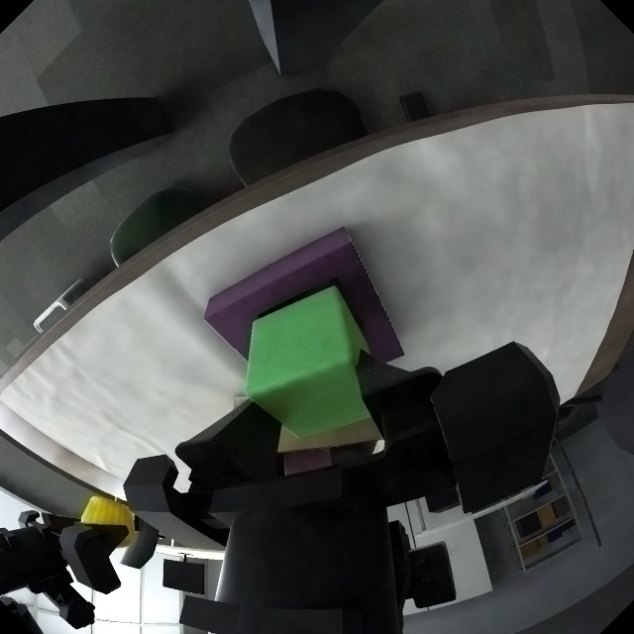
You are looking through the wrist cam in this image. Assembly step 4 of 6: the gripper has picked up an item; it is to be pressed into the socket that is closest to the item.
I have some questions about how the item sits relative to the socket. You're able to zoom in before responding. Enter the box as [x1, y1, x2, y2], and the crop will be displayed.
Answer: [200, 230, 430, 460]
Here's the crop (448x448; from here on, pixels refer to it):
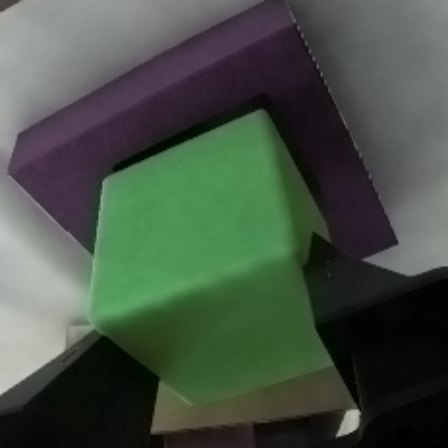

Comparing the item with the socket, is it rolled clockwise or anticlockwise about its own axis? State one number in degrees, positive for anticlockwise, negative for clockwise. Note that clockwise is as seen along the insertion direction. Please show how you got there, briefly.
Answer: Across its leading end, its midline runs from (147, 230) to (298, 169)
Matched to the socket, that would run from (148, 231) to (296, 167)
So it's rolled about 2° clockwise
So: -2

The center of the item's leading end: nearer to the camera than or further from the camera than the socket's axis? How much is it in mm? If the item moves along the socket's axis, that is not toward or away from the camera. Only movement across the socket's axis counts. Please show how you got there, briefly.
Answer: Leading end at (219, 200), socket at (226, 187)
Gap along the axis ≈ 9.9 mm
Pushed straight in, it lands at (217, 182)
Its miss has a component of 5.9 px nearer to the camera
Scale that way ≈ 2.02 px/mm
Offset = 5.9 / 2.02 = 2.9 mm
So: Nearer, 2.9 mm

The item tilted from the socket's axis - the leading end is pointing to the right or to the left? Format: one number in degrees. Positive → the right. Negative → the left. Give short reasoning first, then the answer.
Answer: Leading end at (219, 200)
50 mm back along its center line: (231, 317)
If it were straight, that would be at (235, 317)
The difference has a component of 3.3 px to the left
At about 3.43 px/mm, that's 3.3 / 3.43 = 1.0 mm
Its tail end leans asin(1.0 / 50) = 1° that way, so its leading end points to the right
So: 1

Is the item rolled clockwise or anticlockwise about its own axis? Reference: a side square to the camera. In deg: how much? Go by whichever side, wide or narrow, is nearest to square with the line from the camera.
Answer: Anticlockwise, 22°

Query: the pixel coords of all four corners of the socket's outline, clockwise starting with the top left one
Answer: (109, 167), (266, 90), (330, 204), (195, 262)

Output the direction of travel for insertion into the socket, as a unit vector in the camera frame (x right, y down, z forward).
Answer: [-0.10, -0.65, 0.76]

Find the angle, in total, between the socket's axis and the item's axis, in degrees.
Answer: 1°
